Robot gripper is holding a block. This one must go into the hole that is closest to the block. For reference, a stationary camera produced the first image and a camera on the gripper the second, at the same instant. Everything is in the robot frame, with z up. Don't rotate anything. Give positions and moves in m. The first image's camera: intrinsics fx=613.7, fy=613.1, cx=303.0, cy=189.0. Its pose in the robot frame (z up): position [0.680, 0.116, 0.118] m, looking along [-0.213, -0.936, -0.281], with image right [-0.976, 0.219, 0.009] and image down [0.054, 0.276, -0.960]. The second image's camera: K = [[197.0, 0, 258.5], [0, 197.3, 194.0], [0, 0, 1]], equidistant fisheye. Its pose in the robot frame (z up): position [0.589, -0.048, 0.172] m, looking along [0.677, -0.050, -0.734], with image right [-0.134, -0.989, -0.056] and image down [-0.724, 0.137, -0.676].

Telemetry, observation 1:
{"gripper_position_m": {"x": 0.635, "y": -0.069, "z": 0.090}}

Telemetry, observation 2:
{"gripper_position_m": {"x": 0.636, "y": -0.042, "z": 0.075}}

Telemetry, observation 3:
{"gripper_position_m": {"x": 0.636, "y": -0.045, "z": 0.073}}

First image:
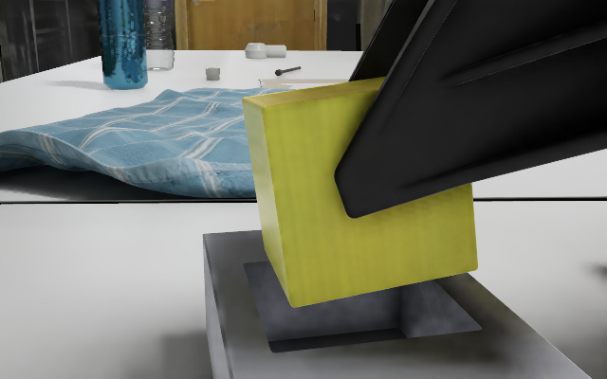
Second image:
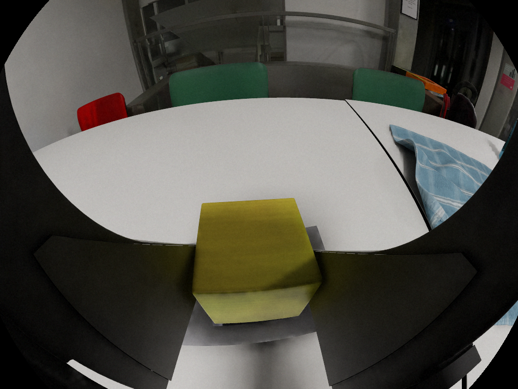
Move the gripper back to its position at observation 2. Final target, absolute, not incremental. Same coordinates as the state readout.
{"x": 0.636, "y": -0.042, "z": 0.075}
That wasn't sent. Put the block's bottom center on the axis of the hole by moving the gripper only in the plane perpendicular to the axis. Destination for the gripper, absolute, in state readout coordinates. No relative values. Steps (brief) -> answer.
Now at {"x": 0.636, "y": -0.045, "z": 0.073}
Move by {"x": 0.004, "y": 0.002, "z": 0.000}
x: 0.636 + 0.004 = 0.640
y: -0.045 + 0.002 = -0.043
z: 0.073 + 0.000 = 0.073
So: {"x": 0.640, "y": -0.043, "z": 0.073}
